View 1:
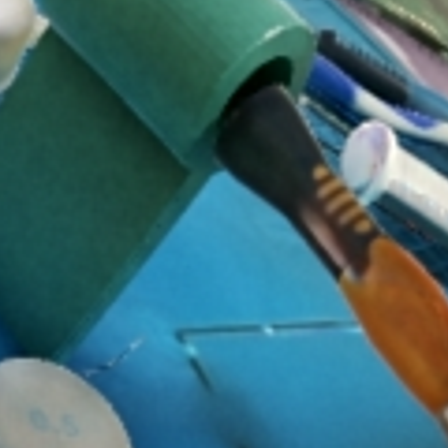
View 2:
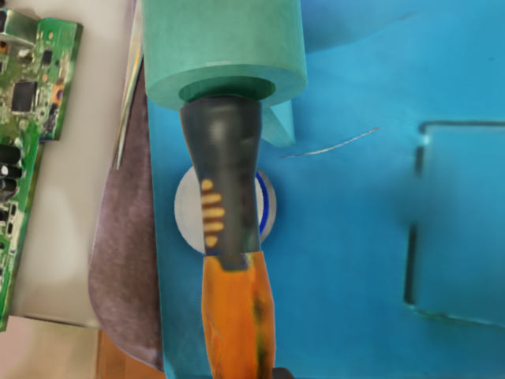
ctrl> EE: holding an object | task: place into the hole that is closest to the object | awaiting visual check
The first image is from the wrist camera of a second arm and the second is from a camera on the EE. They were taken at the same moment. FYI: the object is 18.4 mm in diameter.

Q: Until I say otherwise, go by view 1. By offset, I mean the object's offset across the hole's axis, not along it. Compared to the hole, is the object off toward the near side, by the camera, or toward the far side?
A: Toward the near side, 1.8 mm.

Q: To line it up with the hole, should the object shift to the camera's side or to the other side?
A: the other side

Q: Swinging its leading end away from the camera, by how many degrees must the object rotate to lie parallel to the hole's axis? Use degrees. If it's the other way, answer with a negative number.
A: 1

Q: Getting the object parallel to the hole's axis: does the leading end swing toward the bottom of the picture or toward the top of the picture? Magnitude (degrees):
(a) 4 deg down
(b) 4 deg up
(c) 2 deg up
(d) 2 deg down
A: d

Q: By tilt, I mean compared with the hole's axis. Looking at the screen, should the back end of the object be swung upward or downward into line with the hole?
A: upward
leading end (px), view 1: (242, 116)
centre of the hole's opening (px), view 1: (254, 103)
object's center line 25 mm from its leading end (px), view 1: (333, 222)
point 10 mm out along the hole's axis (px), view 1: (291, 142)
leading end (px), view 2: (220, 100)
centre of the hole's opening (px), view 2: (227, 92)
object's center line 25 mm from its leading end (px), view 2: (229, 214)
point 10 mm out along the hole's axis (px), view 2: (230, 138)
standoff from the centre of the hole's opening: 0.7 mm
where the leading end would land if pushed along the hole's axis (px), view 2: (220, 97)
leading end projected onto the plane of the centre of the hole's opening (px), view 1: (240, 113)
